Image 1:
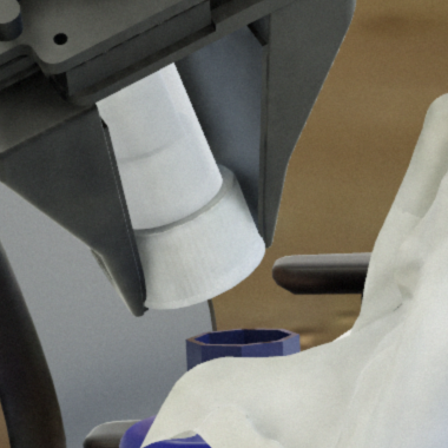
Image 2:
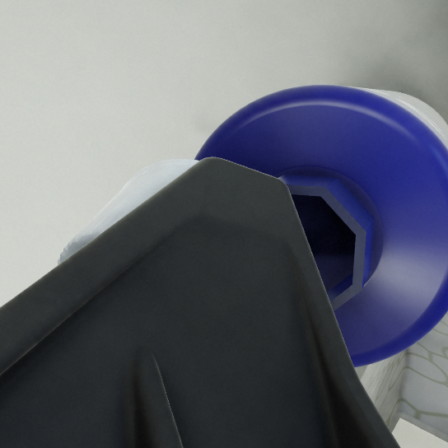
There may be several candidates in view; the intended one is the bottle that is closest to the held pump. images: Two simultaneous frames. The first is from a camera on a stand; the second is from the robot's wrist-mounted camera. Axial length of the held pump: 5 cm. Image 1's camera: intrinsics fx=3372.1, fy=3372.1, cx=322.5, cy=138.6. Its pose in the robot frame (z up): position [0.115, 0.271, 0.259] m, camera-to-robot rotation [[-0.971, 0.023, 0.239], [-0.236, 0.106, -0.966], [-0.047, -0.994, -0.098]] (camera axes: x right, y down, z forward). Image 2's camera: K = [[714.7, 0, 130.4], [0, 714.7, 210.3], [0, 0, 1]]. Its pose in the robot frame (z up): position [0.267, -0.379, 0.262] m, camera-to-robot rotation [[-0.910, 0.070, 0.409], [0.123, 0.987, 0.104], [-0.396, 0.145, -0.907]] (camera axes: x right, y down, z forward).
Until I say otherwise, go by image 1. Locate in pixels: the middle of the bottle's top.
(242, 336)
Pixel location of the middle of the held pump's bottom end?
(199, 270)
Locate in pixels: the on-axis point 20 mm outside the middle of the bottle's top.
(237, 235)
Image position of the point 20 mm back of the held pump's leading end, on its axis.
(163, 184)
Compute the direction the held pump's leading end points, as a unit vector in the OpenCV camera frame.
[0.33, 0.85, 0.41]
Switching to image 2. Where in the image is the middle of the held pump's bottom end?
(204, 247)
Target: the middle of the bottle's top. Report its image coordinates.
(291, 253)
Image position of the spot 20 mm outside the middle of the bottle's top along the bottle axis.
(261, 285)
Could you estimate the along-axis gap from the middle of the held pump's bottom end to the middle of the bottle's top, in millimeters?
12.7 mm
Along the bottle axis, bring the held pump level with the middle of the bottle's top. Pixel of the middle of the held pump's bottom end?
(229, 231)
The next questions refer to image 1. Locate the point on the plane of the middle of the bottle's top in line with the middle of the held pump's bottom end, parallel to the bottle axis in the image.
(202, 334)
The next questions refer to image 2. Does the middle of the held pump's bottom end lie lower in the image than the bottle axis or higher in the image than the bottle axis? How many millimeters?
higher, 2.7 mm
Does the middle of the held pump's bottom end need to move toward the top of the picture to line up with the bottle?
no
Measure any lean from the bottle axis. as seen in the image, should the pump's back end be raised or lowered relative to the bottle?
it should be raised.
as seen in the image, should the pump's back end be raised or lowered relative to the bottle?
it should be raised.
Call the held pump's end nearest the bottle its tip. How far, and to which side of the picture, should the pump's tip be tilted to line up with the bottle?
9° to the left
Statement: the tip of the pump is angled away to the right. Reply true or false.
true
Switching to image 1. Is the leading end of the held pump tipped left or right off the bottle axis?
right
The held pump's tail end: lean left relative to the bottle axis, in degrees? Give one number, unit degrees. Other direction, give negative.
18
